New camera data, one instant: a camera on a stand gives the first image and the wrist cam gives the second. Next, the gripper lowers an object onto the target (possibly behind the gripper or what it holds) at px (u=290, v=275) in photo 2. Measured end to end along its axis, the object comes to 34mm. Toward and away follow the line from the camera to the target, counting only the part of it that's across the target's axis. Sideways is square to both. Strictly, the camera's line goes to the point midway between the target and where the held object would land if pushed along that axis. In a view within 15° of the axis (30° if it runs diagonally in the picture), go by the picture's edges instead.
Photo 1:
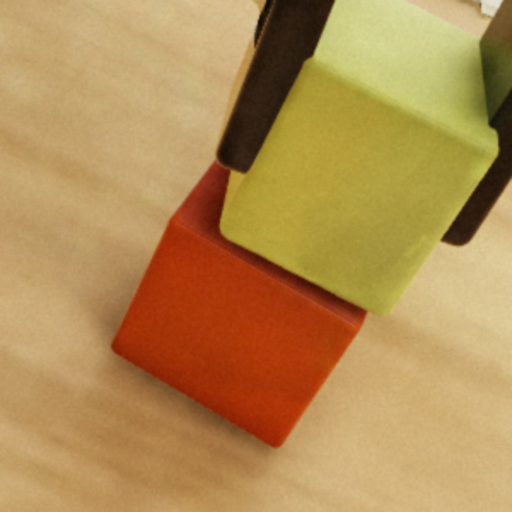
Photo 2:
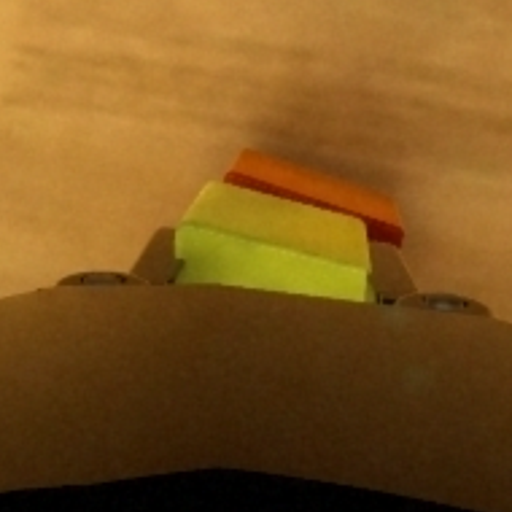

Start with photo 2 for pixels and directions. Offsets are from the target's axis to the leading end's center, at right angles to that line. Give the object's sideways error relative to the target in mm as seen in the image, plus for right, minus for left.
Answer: -1.7 mm
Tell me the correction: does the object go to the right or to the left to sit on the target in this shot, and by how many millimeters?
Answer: To the right, 1.7 millimeters
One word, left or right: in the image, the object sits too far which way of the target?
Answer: left
